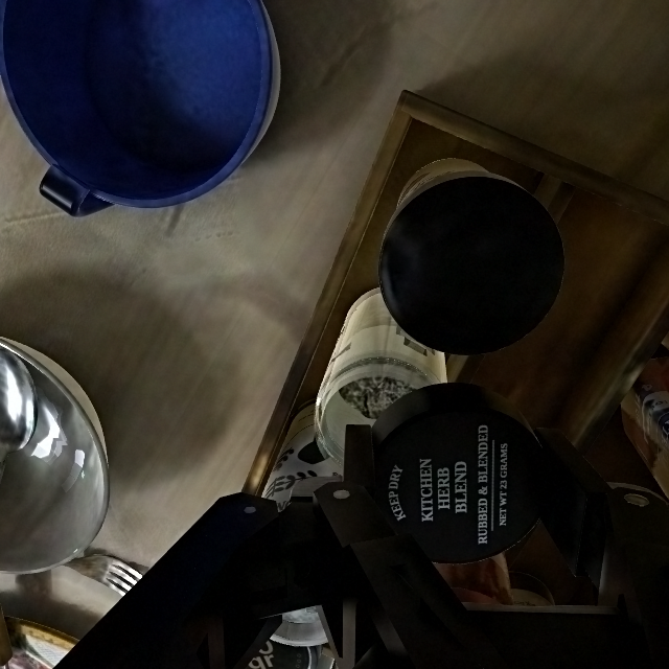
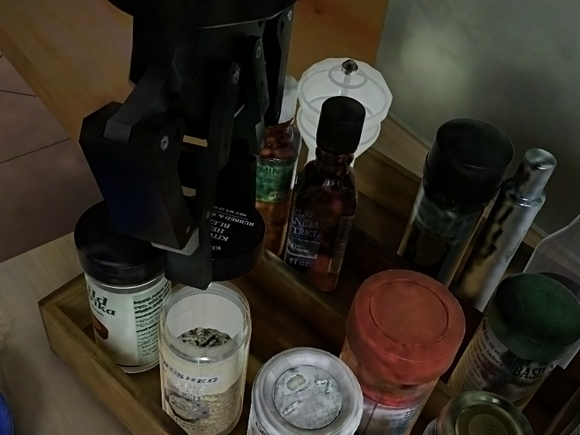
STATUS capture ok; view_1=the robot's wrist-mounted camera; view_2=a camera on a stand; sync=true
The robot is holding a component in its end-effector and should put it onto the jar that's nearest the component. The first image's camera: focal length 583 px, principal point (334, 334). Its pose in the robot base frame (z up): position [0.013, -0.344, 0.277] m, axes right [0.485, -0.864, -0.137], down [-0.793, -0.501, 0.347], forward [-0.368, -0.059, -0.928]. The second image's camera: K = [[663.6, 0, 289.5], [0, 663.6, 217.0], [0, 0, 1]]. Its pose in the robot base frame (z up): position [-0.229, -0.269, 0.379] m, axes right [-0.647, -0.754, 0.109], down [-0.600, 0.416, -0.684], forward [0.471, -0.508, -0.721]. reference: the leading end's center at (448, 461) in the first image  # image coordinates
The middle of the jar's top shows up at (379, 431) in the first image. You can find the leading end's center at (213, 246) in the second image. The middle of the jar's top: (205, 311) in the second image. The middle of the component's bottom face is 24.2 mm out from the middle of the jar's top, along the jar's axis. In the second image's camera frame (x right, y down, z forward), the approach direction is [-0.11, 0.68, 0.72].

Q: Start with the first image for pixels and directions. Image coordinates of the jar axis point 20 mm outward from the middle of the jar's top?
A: (375, 465)

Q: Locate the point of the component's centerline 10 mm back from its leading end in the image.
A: (454, 480)

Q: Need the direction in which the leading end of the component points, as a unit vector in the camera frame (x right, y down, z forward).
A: [0.02, -0.32, 0.95]

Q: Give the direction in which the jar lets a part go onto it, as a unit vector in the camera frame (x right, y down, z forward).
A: [0.14, -0.35, 0.93]

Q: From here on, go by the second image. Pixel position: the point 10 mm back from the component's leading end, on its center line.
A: (214, 230)

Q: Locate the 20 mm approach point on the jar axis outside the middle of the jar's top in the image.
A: (206, 286)

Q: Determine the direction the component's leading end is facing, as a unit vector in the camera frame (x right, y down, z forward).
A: [-0.12, 0.77, 0.63]

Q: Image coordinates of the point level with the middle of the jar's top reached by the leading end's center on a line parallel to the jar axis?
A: (212, 276)

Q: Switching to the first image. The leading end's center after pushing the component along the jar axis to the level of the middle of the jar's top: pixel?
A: (445, 420)

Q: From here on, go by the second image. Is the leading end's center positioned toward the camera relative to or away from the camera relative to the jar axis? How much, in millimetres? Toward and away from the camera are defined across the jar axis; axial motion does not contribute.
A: 21.7 mm away

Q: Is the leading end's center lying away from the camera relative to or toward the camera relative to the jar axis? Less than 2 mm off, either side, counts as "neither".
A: Away

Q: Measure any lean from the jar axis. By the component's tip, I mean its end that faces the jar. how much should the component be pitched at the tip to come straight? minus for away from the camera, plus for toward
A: -7°

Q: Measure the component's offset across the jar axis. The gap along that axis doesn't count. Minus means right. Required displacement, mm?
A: 2.8 mm

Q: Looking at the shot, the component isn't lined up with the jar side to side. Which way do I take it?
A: Left

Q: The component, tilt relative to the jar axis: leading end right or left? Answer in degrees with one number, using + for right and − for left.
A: -1

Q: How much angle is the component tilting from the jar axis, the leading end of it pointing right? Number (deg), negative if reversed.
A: -1

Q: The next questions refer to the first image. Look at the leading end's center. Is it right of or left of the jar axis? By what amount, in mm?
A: 21.2 mm right

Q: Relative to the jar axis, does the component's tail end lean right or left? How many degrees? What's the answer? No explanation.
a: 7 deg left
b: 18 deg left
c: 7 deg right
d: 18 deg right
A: c

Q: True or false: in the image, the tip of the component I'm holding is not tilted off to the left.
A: False
